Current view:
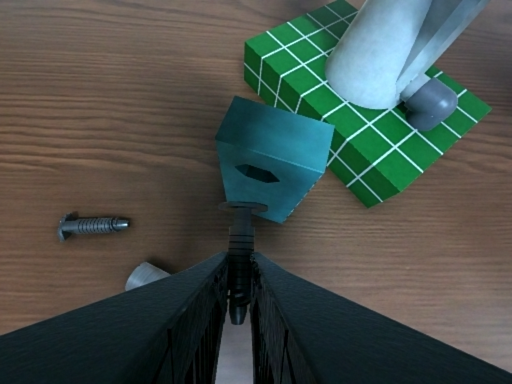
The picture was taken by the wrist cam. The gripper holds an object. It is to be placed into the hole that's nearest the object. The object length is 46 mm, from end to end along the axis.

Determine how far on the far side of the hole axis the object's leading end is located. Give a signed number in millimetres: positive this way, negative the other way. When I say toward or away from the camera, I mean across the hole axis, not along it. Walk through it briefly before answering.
Leading end at (243, 203), hole at (257, 174)
Gap along the axis ≈ 19.8 mm
Pushed straight in, it lands at (257, 166)
Its miss has a component of 7.5 px toward the camera
Scale that way ≈ 0.93 px/mm
Offset = 7.5 / 0.93 = 8.1 mm
Final answer: -8.1
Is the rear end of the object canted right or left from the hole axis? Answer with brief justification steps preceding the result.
Leading end at (243, 203)
30 mm back along its center line: (239, 277)
If it were straight, that would be at (218, 274)
The difference has a component of 21.9 px right
At about 2.55 px/mm, that's 21.9 / 2.55 = 8.6 mm
Its rear end leans asin(8.6 / 30) = 17° that way, so its leading end points left
Final answer: right
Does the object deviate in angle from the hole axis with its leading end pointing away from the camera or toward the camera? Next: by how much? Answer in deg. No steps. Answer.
toward, 5 degrees
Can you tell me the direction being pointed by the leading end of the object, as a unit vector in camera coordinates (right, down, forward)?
[0.03, -0.96, 0.27]
